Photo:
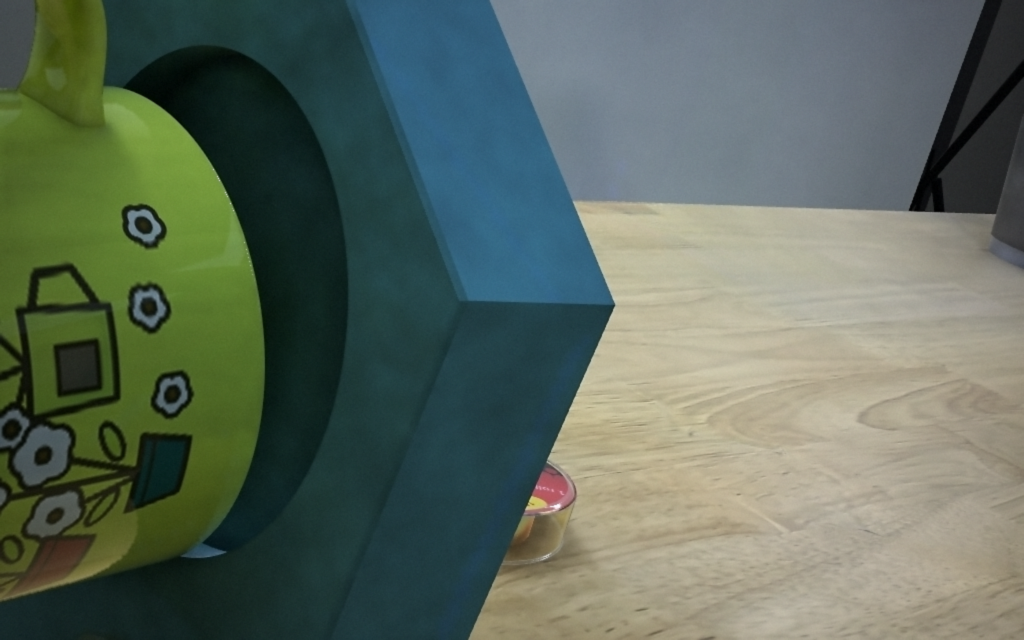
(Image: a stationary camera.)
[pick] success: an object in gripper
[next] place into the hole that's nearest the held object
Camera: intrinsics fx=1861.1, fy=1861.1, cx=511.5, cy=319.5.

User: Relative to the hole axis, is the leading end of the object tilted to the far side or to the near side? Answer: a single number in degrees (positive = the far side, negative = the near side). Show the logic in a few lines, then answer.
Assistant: Leading end at (121, 325)
10 mm back along its center line: (72, 332)
If it were straight, that would be at (71, 324)
The difference has a component of 0.4 px to the near side
At about 3.06 px/mm, that's 0.4 / 3.06 = 0.1 mm
Its tail end leans asin(0.1 / 10) = 1° that way, so its leading end points to the far side
Answer: 1
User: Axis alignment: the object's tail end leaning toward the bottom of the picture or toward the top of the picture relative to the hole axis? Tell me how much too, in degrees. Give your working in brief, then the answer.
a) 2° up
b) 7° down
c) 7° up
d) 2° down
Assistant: Leading end at (121, 325)
10 mm back along its center line: (72, 332)
If it were straight, that would be at (71, 324)
The difference has a component of 7.7 px toward the bottom of the picture
At about 5.77 px/mm, that's 7.7 / 5.77 = 1.3 mm
Its tail end leans asin(1.3 / 10) = 7° that way, so its leading end points toward the top of the picture
Answer: b
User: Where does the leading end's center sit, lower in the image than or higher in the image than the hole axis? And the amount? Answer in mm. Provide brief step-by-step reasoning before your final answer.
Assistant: Leading end at (121, 325), hole at (186, 301)
Gap along the axis ≈ 5.5 mm
Pushed straight in, it lands at (148, 325)
Its miss has a component of 25.1 px toward the bottom of the picture
Scale that way ≈ 5.65 px/mm
Offset = 25.1 / 5.65 = 4.4 mm
Answer: 4.4 mm lower
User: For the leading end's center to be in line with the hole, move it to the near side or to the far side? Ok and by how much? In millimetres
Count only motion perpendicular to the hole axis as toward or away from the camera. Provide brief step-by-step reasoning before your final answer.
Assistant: Leading end at (121, 325), hole at (186, 301)
Gap along the axis ≈ 5.5 mm
Pushed straight in, it lands at (148, 325)
Its miss has a component of 37.7 px to the far side
Scale that way ≈ 3.2 px/mm
Offset = 37.7 / 3.2 = 11.8 mm
Answer: 11.8 mm to the near side
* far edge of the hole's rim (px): (53, 299)
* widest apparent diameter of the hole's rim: 511 px
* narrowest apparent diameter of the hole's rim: 293 px
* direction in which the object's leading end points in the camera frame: [0.70, -0.12, 0.70]
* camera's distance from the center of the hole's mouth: 33.0 cm
